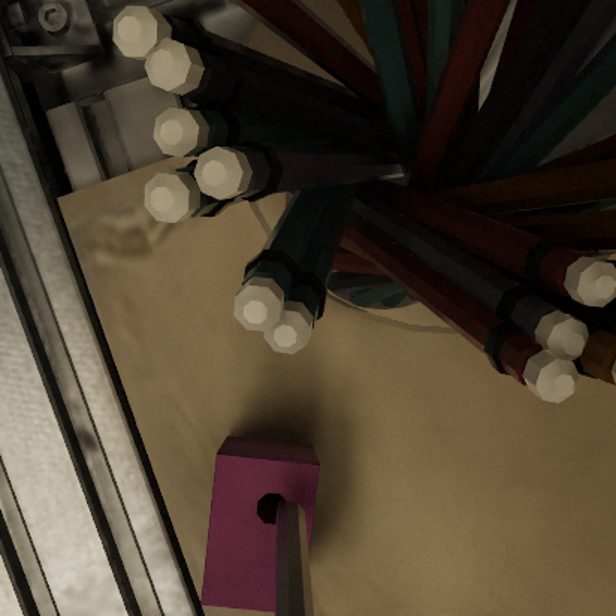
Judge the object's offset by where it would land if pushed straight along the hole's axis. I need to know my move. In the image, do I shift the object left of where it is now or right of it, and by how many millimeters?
Left of it, 4 mm
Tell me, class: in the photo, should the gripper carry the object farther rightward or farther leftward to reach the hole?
It should carry it farther leftward.
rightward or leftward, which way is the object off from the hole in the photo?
rightward
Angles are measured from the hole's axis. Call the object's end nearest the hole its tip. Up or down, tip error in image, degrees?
Up 7°
